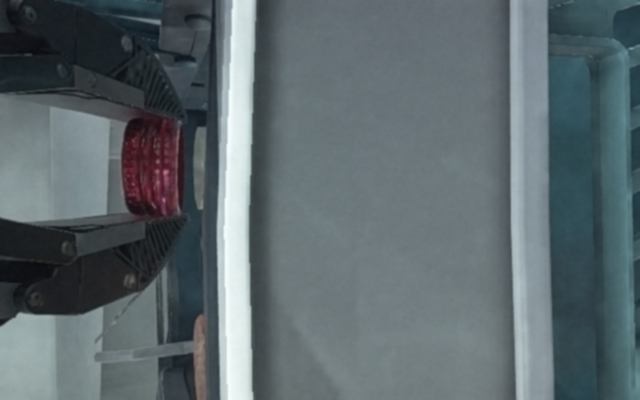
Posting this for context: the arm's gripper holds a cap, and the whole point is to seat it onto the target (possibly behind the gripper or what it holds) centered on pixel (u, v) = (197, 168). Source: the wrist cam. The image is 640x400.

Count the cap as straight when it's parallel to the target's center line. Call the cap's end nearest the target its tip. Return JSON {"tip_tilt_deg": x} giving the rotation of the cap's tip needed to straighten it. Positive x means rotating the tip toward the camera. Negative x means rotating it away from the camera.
{"tip_tilt_deg": -9}
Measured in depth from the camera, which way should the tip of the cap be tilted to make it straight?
Away from the camera
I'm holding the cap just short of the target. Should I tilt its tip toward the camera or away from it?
Away from the camera.
